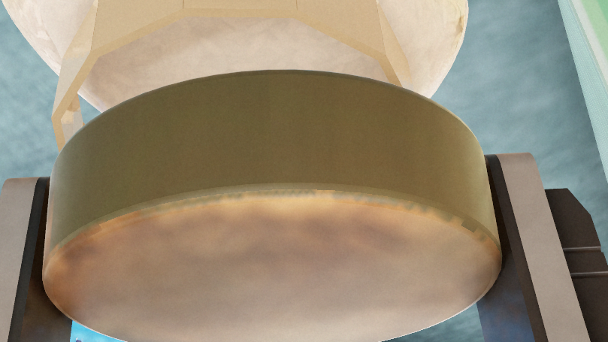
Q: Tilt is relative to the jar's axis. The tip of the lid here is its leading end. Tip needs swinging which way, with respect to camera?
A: Away from the camera.
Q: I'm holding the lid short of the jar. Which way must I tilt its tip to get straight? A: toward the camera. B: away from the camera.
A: B
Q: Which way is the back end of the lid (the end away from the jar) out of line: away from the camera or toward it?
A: Away from the camera
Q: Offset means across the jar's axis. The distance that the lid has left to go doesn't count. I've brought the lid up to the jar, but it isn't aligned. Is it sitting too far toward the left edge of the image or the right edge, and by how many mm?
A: The right edge, 4.7 mm
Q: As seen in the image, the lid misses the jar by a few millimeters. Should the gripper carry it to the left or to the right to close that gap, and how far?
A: To the left, 4.7 mm
